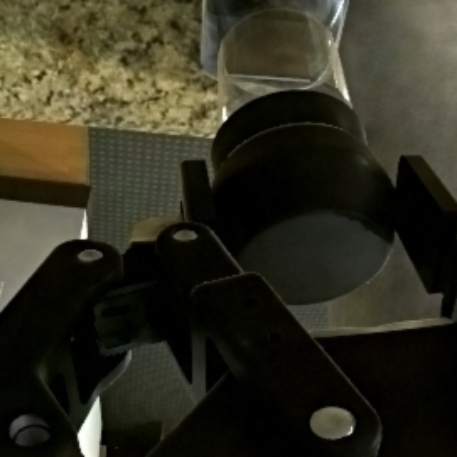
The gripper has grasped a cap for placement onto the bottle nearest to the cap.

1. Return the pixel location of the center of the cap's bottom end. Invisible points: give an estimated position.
[288, 151]
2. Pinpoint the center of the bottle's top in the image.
[287, 132]
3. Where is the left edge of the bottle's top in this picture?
[220, 140]
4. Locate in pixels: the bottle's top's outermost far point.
[292, 177]
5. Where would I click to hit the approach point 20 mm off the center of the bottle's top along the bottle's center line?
[292, 177]
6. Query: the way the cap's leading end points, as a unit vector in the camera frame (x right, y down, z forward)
[-0.04, -0.63, 0.77]
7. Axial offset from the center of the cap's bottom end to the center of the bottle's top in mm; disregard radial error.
11.1 mm
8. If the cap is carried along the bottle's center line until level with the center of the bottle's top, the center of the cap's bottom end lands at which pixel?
[286, 127]
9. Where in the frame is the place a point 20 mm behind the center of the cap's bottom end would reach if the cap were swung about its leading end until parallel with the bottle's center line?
[294, 201]
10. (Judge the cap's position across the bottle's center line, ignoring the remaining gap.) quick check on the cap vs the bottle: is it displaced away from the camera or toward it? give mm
toward the camera, 2.1 mm
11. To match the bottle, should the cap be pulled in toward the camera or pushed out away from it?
Pushed out
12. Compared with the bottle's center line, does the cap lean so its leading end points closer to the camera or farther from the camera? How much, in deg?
1° farther
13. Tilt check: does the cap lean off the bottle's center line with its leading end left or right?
left
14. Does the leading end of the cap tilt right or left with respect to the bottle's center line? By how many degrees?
4° left
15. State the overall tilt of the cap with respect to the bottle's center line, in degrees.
4
